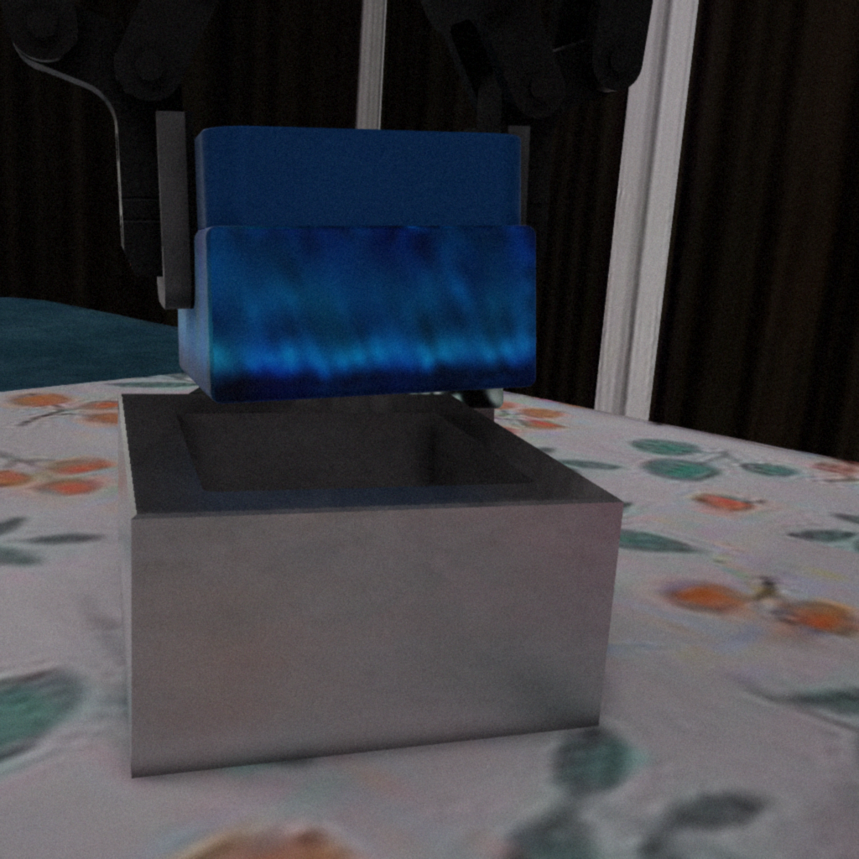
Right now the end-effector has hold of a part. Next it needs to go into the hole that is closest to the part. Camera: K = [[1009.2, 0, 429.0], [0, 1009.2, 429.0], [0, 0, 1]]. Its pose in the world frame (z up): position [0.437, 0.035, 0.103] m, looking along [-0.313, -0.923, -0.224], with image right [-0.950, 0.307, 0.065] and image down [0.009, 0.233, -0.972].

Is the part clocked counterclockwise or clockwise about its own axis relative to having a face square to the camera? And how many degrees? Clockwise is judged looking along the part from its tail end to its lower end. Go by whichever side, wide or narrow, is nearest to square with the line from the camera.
14° counterclockwise

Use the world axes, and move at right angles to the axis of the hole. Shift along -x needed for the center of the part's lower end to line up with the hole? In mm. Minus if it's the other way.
-0.1

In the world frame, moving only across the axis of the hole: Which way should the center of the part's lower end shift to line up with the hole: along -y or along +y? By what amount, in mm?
1.0 mm +y

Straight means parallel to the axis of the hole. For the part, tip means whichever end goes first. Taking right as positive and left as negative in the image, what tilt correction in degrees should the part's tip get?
-4°

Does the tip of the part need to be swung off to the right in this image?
No.

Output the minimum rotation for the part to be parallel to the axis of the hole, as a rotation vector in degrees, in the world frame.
[-5, -3, 0]

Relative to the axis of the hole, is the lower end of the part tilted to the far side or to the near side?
Near side

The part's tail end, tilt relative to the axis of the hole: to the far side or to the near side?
Far side

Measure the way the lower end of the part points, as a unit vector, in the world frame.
[-0.06, 0.08, -1.00]
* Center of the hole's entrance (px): [340, 445]
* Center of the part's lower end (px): [343, 378]
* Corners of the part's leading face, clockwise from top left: [179, 371], [434, 359], [538, 387], [211, 406]
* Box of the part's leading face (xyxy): [179, 359, 538, 406]
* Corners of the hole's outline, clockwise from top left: [175, 413], [436, 412], [538, 483], [202, 492]
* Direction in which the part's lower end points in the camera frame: [0.01, 0.99, 0.17]
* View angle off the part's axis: 83°
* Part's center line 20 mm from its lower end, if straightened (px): [347, 286]
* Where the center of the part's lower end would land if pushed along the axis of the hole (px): [340, 443]
